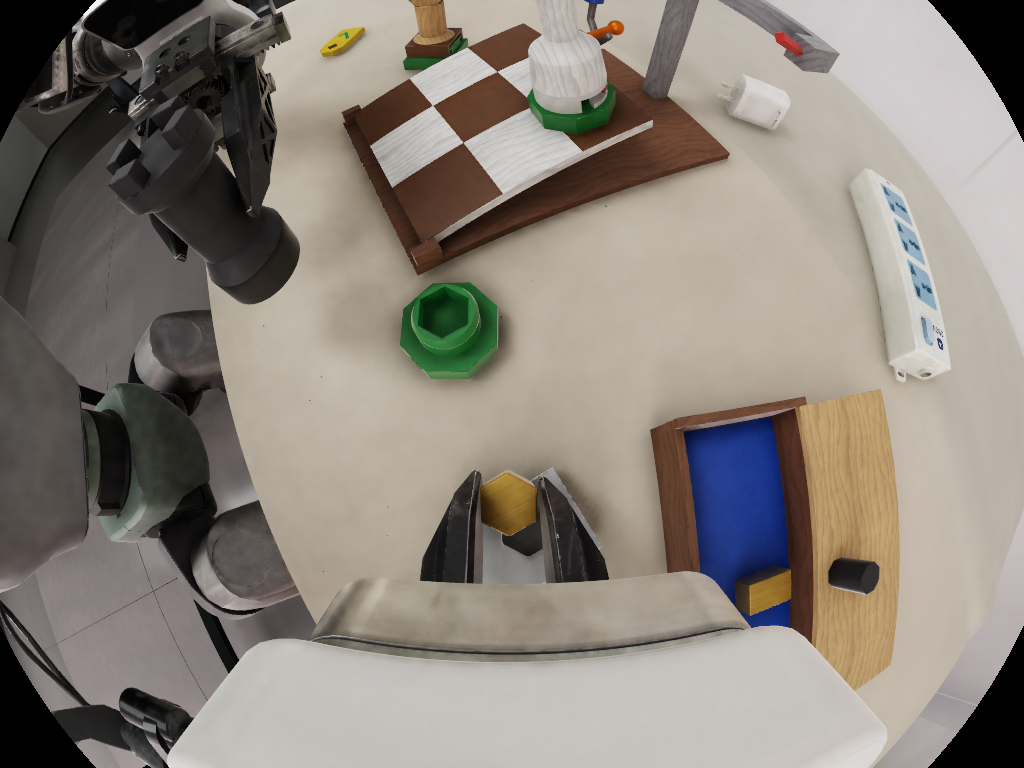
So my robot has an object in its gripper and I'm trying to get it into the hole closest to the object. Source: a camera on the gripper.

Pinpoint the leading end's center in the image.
[508, 497]
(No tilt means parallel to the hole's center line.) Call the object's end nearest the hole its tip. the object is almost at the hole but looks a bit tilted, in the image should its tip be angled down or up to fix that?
its tip should be angled down.
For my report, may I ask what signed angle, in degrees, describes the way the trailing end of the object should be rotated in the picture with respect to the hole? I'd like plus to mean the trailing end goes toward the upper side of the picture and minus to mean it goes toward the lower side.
+5°
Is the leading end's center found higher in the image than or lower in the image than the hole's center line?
Higher
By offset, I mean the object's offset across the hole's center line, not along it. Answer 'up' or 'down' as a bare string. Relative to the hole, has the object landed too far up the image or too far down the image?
up
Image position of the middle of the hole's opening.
[528, 531]
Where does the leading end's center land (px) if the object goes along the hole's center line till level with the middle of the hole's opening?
[508, 497]
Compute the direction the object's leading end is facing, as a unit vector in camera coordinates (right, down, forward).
[0.00, 0.17, 0.99]
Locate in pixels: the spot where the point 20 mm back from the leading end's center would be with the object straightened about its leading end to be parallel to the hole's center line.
[507, 500]
